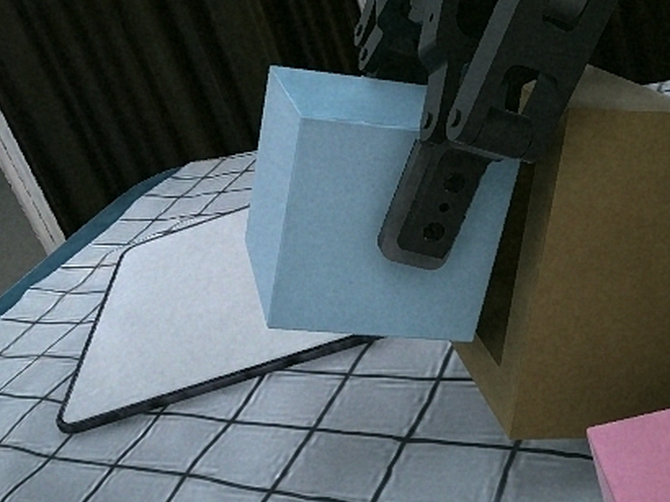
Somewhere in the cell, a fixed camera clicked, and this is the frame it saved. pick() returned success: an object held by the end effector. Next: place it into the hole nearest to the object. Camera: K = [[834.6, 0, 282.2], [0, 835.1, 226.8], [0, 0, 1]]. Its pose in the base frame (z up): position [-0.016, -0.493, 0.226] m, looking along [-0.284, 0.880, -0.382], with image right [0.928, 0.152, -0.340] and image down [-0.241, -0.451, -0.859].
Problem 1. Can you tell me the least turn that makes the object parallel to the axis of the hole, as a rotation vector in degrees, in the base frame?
[0, -5, -2]

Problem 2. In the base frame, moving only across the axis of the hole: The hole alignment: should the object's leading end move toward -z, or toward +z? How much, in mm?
-z, 3.4 mm

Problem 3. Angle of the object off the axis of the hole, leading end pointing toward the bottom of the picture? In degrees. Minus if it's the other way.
4

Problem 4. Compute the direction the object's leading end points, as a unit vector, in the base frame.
[0.83, 0.28, -0.48]

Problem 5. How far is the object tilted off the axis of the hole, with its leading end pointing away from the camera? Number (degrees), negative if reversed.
4

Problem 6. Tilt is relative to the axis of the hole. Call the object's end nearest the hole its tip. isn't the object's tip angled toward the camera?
no

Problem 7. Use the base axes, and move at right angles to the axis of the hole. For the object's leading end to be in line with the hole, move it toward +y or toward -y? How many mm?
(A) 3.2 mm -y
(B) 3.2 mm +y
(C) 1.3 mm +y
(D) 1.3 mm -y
A

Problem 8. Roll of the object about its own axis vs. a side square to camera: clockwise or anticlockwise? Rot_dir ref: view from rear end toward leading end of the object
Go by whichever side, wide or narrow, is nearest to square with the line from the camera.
Clockwise

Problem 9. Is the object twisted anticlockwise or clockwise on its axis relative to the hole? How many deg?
Clockwise, 2°
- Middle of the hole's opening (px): (479, 220)
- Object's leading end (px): (463, 207)
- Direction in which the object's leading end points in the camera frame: [0.98, 0.08, 0.19]
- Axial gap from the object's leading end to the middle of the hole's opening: 5.5 mm
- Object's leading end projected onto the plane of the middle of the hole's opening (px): (478, 207)
